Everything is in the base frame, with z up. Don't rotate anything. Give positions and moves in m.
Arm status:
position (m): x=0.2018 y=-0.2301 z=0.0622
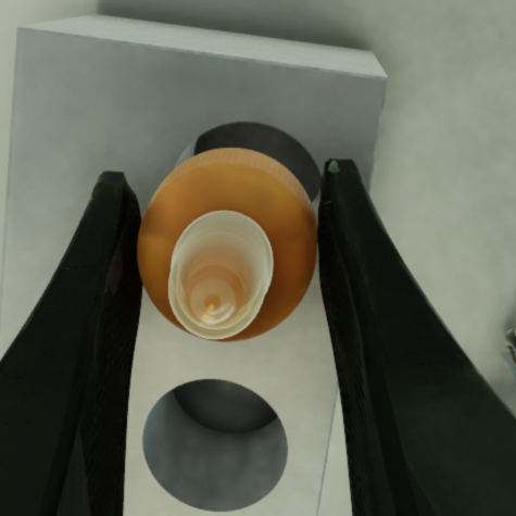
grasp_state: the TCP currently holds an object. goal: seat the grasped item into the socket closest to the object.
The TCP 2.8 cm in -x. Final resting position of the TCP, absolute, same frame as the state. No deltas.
x=0.1738 y=-0.2301 z=0.0622
